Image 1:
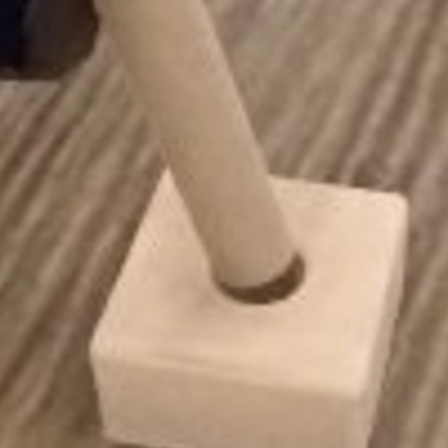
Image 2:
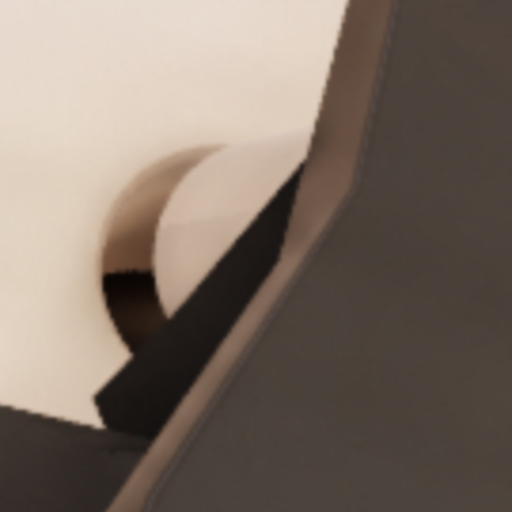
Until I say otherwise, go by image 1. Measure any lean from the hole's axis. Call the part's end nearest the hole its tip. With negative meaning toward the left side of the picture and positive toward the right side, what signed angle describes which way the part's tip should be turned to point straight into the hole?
-15°

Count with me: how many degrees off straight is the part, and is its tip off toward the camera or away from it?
2 degrees, toward the camera.

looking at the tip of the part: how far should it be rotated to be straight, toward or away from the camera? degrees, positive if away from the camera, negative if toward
+2°

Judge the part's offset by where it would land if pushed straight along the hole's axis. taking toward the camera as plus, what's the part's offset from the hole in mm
+0.7 mm

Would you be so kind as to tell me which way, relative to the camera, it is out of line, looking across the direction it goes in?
Toward the camera
